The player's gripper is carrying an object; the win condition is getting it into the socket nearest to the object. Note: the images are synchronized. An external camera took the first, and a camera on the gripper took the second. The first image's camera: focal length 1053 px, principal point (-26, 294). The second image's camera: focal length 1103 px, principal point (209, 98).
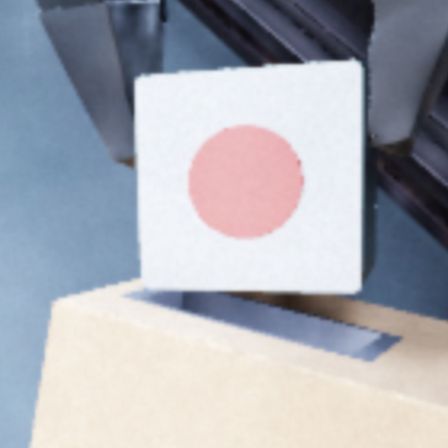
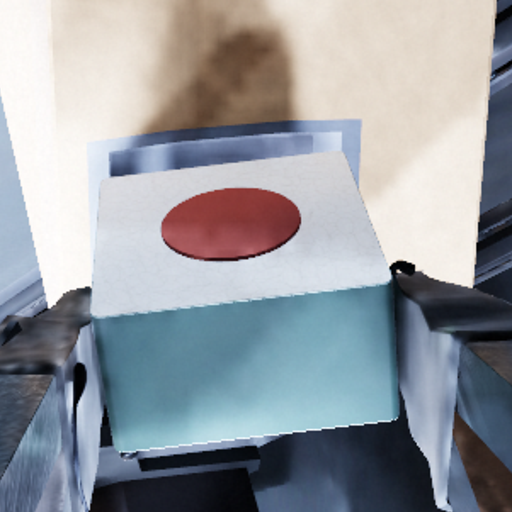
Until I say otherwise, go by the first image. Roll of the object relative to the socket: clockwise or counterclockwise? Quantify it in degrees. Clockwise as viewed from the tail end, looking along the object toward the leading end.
7° counterclockwise
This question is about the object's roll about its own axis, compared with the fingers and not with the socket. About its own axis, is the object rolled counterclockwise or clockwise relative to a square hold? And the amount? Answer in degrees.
5° counterclockwise
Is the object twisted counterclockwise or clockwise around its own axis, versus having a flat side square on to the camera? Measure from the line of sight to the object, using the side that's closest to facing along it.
Clockwise
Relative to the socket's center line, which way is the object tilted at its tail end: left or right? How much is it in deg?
12° left
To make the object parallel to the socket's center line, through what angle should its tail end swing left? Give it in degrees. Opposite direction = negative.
-12
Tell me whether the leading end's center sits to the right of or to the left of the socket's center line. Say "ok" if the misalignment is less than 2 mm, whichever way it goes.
ok
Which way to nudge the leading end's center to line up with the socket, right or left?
Right
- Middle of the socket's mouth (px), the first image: (260, 316)
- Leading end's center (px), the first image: (259, 279)
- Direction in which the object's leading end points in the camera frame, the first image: [0.07, 0.98, 0.19]
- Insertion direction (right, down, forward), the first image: [-0.14, 0.96, 0.23]
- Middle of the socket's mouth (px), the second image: (227, 204)
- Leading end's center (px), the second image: (228, 223)
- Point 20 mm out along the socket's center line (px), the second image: (265, 261)
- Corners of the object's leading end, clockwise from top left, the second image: (100, 178), (343, 149), (351, 266), (119, 294)
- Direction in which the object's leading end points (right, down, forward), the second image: [-0.05, -0.39, 0.92]
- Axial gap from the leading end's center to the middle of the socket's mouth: 6 mm
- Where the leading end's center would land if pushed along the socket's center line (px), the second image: (218, 206)
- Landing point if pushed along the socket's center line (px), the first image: (251, 314)
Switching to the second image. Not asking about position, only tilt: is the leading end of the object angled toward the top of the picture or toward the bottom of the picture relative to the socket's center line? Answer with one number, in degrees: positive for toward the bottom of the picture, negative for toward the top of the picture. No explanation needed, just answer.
-5
